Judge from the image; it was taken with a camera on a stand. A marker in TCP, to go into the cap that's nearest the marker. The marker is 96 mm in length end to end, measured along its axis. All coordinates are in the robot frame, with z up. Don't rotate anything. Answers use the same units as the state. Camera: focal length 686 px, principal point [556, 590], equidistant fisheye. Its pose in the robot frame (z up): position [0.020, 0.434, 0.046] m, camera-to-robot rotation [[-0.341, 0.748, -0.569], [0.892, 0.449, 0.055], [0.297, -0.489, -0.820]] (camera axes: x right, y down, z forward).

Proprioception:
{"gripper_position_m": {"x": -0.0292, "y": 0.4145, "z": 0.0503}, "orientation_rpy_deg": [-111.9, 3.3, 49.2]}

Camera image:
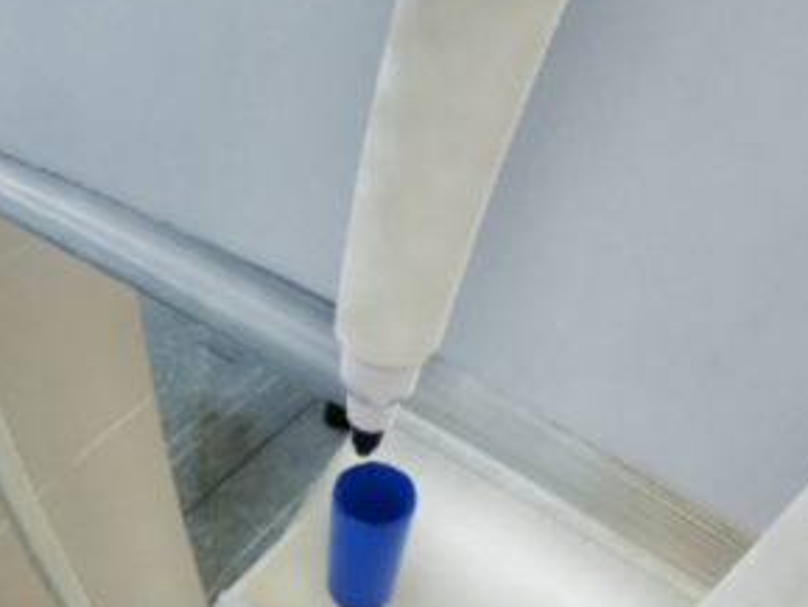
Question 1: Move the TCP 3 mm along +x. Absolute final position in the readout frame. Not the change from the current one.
{"x": -0.0262, "y": 0.4145, "z": 0.0503}

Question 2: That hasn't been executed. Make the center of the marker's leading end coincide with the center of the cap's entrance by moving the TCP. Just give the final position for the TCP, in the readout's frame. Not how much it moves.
{"x": -0.0261, "y": 0.4181, "z": 0.0483}
